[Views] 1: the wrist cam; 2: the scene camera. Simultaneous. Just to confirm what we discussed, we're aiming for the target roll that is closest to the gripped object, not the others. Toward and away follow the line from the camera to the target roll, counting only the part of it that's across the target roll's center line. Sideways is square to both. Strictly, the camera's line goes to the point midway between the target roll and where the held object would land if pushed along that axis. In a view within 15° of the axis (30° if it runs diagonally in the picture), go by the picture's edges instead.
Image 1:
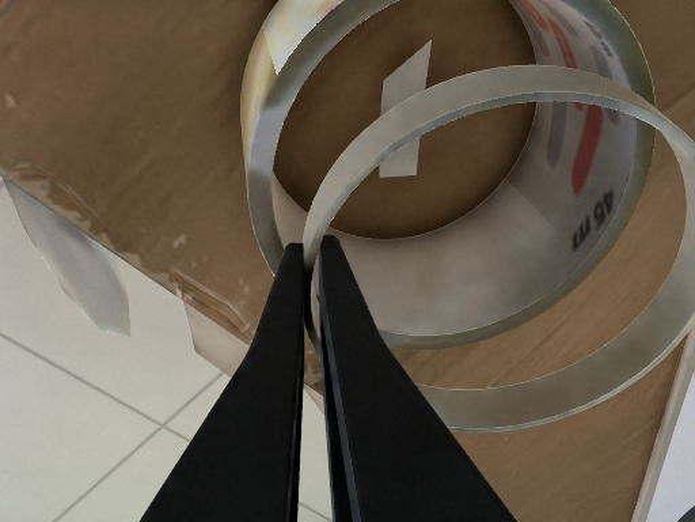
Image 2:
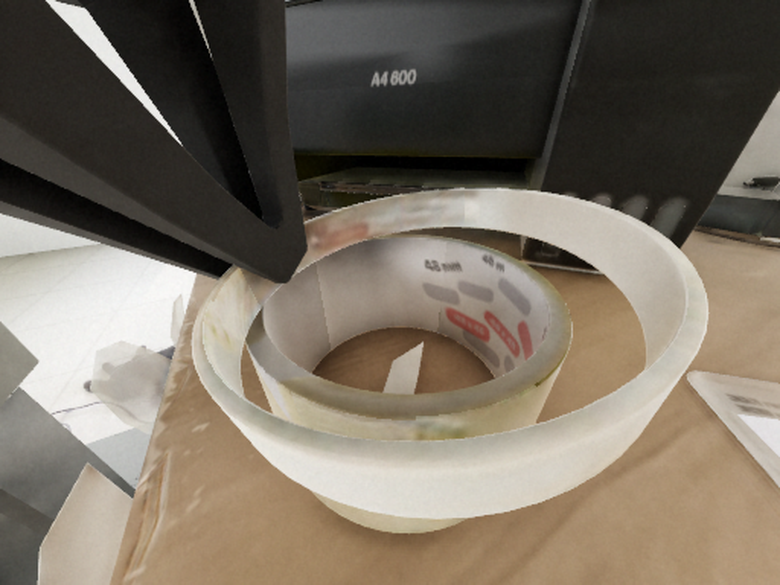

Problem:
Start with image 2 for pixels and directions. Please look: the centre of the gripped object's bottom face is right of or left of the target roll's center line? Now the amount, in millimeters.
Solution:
Right, 4.3 mm
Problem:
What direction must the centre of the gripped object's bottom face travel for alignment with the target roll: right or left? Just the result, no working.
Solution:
Left
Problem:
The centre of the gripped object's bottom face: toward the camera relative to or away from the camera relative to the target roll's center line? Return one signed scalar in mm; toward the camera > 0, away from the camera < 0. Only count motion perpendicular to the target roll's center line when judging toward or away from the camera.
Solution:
16.5
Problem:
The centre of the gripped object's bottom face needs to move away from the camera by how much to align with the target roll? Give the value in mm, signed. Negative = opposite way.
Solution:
16.5
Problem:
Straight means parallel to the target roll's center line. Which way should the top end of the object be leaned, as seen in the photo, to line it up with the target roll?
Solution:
Right
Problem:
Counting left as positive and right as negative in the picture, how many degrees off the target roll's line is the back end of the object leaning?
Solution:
8°
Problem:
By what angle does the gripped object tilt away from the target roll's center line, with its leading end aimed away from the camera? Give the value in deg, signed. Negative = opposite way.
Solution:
3
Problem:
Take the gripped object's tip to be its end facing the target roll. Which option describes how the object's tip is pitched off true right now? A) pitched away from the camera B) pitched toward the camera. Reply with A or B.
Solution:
A
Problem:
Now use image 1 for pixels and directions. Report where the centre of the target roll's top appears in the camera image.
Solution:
(459,184)
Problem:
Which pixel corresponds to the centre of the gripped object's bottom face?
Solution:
(496,259)
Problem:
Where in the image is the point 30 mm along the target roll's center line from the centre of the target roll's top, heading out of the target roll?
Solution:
(515,254)
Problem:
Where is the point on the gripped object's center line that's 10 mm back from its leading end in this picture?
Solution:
(508,287)
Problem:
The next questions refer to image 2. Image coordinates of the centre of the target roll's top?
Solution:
(403,282)
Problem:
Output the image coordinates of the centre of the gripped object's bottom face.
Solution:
(418,292)
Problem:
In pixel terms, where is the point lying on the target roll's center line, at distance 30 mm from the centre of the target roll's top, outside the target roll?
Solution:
(404,176)
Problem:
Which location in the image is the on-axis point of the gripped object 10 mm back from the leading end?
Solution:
(414,254)
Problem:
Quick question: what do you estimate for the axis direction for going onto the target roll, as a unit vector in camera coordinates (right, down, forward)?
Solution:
[0.01, 0.85, 0.52]
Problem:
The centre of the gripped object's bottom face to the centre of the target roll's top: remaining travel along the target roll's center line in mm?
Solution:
6.8 mm
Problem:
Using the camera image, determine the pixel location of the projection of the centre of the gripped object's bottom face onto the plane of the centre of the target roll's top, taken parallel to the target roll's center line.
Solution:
(417,315)
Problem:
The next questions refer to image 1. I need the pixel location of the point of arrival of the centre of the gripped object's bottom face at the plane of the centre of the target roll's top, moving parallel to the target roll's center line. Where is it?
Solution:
(485,244)
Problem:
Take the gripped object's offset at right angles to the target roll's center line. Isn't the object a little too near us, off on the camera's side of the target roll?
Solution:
No
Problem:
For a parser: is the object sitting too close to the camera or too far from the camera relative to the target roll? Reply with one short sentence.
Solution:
It is too far from the camera.
